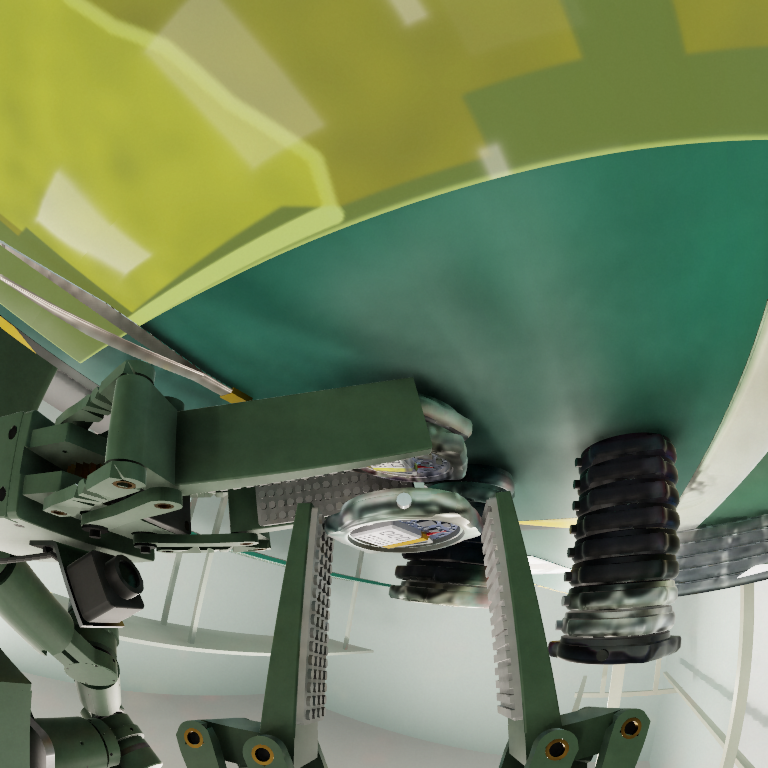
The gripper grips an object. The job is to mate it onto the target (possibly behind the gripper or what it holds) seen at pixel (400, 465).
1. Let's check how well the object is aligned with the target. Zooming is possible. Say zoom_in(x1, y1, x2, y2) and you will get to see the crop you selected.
zoom_in(290, 350, 560, 620)
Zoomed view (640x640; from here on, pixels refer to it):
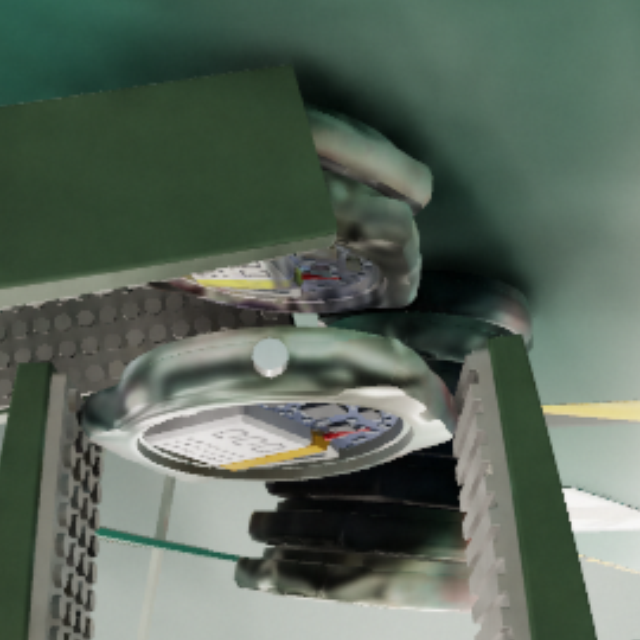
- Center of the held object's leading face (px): (273, 382)
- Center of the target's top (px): (262, 274)
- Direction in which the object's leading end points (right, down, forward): [-0.01, -0.78, 0.63]

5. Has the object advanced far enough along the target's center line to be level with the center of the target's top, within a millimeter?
No
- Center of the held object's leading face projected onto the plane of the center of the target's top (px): (288, 268)
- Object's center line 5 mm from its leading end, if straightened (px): (268, 416)

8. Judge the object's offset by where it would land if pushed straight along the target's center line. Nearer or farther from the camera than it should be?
nearer

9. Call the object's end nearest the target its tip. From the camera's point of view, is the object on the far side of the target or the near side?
The near side

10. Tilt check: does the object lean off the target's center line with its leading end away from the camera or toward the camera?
Away

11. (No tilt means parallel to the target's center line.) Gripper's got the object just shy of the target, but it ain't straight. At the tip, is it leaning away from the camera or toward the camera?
Away

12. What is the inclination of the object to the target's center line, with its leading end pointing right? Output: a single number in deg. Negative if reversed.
-9

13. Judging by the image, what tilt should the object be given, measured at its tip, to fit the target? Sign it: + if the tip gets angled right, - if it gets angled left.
9°
